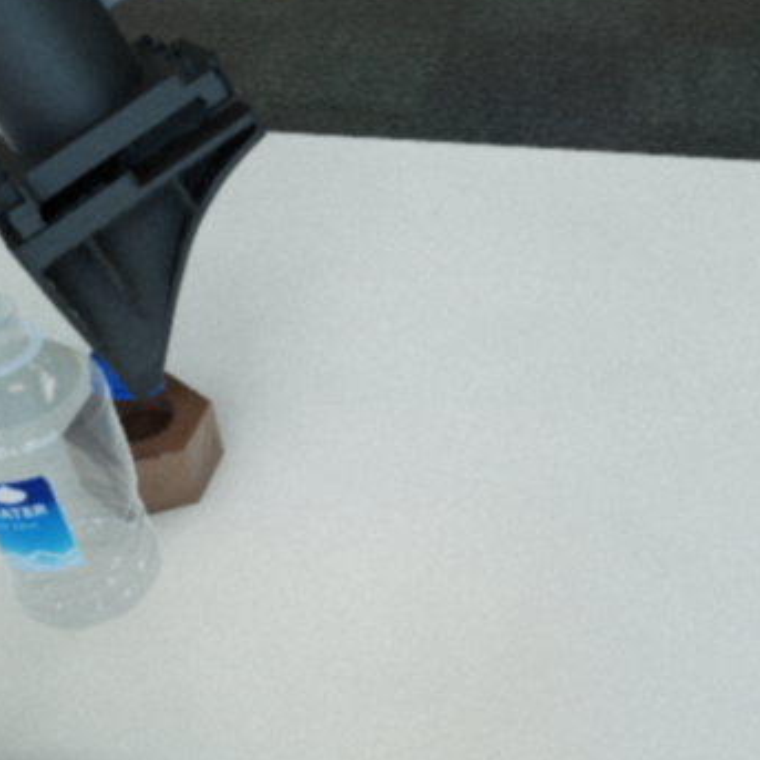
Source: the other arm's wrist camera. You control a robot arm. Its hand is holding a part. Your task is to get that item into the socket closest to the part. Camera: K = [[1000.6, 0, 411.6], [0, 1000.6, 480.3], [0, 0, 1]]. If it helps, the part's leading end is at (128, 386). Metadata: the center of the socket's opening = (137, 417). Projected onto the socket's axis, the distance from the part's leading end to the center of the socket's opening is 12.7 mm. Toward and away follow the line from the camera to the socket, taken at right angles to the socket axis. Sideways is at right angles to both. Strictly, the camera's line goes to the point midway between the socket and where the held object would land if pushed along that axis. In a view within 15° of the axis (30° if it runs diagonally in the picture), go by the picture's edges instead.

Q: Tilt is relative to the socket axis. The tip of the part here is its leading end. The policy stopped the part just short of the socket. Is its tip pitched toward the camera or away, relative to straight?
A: Its tip is pitched toward the camera.

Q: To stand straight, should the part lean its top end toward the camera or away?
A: toward

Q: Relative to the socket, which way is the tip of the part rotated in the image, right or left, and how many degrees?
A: Left, 12 degrees

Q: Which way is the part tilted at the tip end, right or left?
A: Left

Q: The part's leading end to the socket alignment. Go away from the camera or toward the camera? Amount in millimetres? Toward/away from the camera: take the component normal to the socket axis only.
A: 6 mm toward

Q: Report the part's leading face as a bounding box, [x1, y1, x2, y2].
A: [91, 373, 164, 399]

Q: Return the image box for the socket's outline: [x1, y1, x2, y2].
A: [100, 394, 173, 442]

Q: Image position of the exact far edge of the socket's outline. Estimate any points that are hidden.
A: (130, 396)

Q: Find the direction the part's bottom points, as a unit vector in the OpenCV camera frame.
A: [-0.06, 0.89, 0.45]

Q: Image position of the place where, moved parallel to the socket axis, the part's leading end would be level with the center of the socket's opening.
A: (135, 408)
